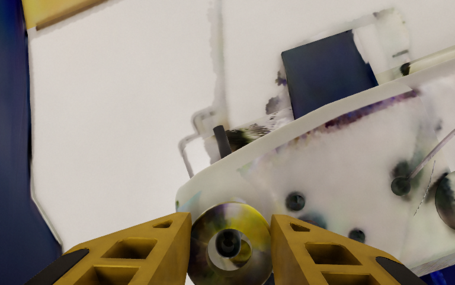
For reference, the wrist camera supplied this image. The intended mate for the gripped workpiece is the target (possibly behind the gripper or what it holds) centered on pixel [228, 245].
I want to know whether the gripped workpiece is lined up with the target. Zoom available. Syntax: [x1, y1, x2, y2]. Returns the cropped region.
[140, 135, 290, 285]
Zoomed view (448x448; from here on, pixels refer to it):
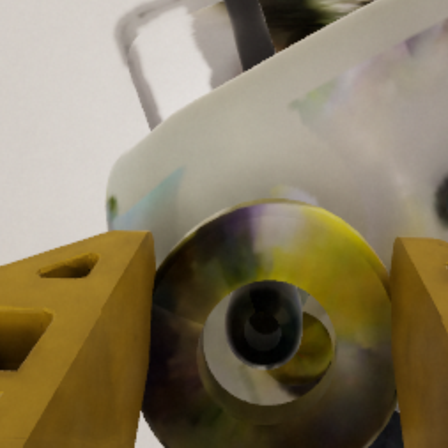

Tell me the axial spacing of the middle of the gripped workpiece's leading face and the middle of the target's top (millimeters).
5 mm

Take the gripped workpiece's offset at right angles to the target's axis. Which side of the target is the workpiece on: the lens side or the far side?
the lens side

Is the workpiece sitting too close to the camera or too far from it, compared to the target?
Too close

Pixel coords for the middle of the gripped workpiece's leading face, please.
(266, 334)

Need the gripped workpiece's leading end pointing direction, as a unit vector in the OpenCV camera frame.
[0.03, 0.04, 1.00]

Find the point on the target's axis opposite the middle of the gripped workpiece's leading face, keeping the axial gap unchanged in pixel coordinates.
(262, 346)

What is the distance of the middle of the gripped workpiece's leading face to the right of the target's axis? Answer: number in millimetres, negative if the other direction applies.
0

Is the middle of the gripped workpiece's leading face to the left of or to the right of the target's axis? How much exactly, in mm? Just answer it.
0 mm

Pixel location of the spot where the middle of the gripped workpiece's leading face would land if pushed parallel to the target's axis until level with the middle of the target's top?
(267, 320)

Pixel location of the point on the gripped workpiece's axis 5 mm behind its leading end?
(265, 350)

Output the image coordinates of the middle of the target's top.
(263, 331)
